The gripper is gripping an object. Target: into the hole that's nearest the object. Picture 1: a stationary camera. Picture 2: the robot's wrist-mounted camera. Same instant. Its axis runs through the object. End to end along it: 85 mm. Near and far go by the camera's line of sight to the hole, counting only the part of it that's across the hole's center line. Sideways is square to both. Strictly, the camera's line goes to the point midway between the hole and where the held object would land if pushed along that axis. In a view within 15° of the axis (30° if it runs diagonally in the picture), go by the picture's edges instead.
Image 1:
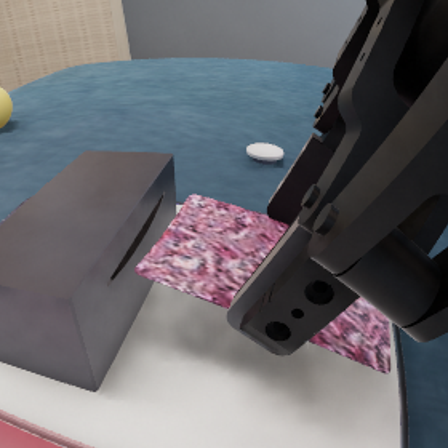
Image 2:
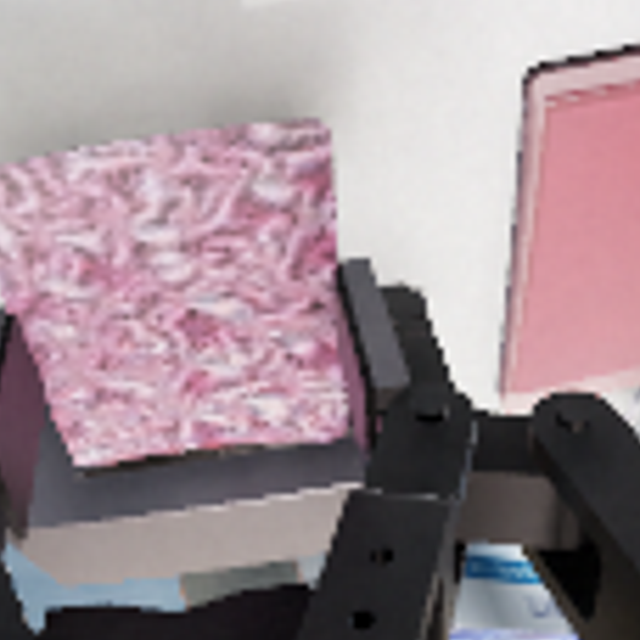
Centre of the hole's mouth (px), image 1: (141, 234)
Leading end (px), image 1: (165, 229)
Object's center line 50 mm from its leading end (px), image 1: (301, 275)
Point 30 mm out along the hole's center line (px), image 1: (221, 245)
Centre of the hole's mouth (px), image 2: (210, 448)
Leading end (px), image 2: (210, 450)
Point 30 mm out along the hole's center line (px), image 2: (178, 390)
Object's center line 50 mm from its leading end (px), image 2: (174, 298)
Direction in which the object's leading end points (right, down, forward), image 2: [0.11, 0.71, 0.70]
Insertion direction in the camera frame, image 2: [0.20, 0.59, 0.78]
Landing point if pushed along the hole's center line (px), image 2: (220, 467)
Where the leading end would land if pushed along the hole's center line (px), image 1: (138, 226)

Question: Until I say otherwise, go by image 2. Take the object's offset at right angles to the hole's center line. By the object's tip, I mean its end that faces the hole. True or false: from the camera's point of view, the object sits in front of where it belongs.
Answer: True

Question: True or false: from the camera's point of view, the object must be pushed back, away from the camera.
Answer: True

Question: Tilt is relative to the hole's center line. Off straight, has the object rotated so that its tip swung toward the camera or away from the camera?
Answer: Toward the camera

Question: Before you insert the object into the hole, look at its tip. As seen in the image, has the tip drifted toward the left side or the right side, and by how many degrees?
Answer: The left side, 8 degrees

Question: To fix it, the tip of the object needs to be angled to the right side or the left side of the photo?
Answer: It needs to be angled to the right side.
